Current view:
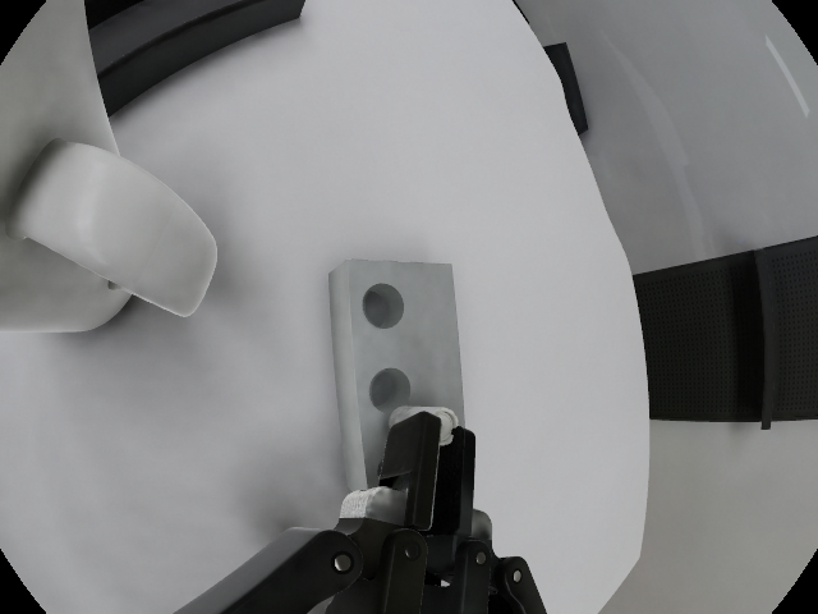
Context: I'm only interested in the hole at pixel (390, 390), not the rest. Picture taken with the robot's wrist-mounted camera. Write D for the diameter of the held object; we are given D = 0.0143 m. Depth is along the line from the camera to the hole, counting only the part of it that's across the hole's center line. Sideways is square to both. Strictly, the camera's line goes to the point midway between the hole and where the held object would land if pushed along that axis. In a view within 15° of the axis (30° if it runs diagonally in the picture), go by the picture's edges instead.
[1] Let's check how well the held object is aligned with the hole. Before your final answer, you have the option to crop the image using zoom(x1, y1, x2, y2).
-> zoom(300, 350, 470, 520)
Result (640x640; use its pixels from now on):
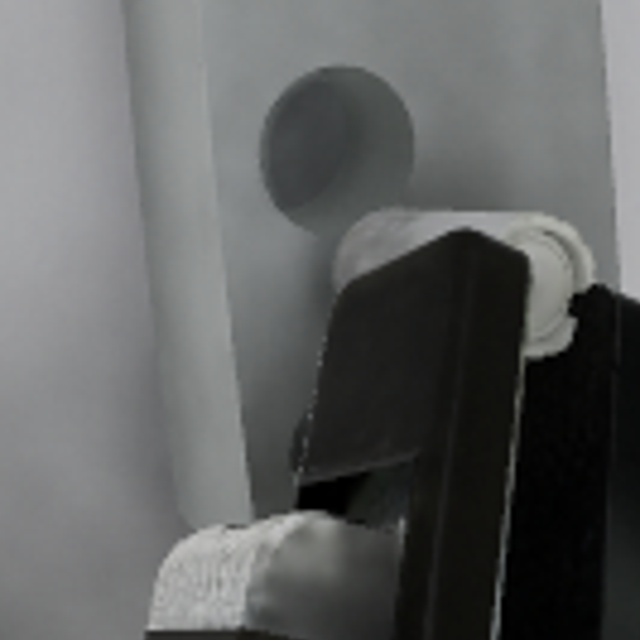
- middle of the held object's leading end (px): (390,273)
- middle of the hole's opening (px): (339,151)
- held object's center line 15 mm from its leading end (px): (463,280)
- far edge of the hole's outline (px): (410,175)
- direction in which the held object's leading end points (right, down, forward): [-0.49, 0.25, 0.83]
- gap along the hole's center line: 1 mm
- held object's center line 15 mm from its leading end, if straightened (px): (463,300)
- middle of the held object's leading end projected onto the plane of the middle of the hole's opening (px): (385,271)
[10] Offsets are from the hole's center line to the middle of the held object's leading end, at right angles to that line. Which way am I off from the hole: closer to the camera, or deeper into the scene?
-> Deeper into the scene.
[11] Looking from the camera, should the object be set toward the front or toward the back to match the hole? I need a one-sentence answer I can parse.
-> It should be set toward the front.
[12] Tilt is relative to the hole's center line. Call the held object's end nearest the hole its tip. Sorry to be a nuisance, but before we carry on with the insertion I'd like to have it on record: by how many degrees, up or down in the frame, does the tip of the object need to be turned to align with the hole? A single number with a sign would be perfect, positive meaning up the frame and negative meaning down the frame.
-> +8°
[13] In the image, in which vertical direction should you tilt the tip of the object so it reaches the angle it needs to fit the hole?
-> Up
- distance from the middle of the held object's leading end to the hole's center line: 15 mm
